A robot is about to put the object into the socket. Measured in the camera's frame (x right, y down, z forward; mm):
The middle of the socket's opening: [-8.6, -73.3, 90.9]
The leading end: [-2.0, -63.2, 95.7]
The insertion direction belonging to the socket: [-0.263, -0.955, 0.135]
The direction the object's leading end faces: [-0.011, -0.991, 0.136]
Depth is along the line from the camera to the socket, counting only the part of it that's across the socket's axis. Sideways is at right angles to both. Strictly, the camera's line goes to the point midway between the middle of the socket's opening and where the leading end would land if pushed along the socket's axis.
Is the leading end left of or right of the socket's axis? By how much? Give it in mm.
right, 2.7 mm

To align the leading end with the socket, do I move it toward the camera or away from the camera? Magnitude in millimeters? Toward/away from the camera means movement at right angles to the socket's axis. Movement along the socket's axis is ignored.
toward, 6.8 mm

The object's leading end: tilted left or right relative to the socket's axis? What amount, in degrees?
right, 14°
